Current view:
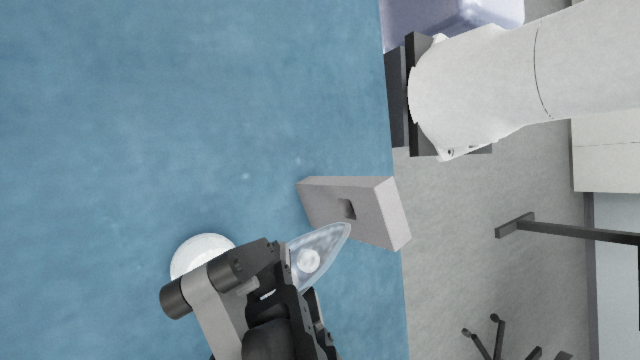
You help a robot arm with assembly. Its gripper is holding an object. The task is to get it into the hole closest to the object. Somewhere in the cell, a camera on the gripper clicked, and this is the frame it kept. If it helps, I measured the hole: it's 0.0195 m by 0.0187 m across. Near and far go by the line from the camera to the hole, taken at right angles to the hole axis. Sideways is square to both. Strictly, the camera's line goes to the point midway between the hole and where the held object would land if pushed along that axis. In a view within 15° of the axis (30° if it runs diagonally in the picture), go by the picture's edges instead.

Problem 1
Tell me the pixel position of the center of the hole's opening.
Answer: (346, 208)

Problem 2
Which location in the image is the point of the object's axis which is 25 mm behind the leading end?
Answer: (324, 242)

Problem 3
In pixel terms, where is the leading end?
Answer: (347, 223)

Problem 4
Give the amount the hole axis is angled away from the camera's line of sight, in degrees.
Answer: 59

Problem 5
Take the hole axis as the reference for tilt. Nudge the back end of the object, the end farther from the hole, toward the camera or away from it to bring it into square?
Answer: Toward the camera

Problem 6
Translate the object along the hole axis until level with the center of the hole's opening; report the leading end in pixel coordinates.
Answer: (355, 217)

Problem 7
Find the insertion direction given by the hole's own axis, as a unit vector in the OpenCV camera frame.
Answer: [0.77, -0.41, 0.49]

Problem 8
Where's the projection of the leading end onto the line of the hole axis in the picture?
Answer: (338, 214)

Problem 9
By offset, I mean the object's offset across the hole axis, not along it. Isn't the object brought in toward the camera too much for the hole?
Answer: Yes

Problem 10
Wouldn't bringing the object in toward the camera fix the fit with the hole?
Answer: No

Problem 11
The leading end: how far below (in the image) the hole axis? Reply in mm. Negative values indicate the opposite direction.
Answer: 10.3

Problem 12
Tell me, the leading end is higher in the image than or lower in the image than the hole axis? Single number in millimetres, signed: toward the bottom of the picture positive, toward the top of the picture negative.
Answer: 10.3

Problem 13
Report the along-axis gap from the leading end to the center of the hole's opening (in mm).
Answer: 10.1

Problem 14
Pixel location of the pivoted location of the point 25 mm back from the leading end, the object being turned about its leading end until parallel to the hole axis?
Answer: (323, 239)

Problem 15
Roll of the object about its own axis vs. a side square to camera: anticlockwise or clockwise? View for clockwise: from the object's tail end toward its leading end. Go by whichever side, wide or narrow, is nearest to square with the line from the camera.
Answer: Clockwise

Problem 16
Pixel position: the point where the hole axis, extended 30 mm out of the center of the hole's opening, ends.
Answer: (319, 226)

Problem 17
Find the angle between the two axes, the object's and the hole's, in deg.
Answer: 7
